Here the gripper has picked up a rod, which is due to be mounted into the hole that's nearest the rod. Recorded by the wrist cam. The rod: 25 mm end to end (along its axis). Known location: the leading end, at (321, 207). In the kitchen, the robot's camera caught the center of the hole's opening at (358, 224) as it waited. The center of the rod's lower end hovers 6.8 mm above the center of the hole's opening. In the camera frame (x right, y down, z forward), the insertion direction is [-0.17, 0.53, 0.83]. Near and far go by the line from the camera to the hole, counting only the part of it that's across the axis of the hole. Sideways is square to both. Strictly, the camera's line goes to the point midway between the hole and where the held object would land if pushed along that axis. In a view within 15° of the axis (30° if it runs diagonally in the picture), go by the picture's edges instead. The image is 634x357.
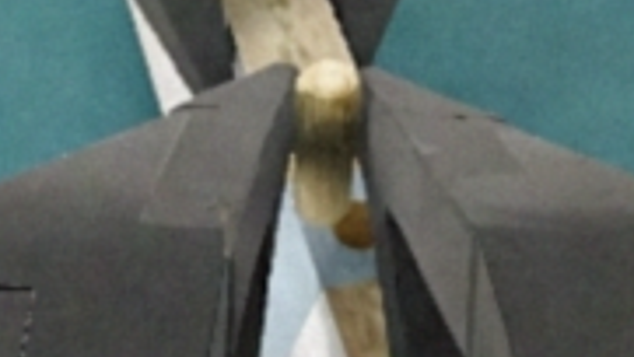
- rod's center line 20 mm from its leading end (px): (327, 106)
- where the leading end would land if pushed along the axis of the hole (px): (311, 231)
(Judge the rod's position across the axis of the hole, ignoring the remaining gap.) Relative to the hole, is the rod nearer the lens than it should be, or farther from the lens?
Nearer
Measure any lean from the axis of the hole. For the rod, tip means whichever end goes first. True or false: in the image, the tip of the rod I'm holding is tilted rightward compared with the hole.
True
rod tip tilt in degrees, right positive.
10
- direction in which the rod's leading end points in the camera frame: [-0.03, 0.65, 0.76]
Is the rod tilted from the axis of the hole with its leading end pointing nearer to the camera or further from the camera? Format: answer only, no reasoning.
nearer
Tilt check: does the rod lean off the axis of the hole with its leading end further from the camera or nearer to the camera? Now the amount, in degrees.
nearer, 5 deg
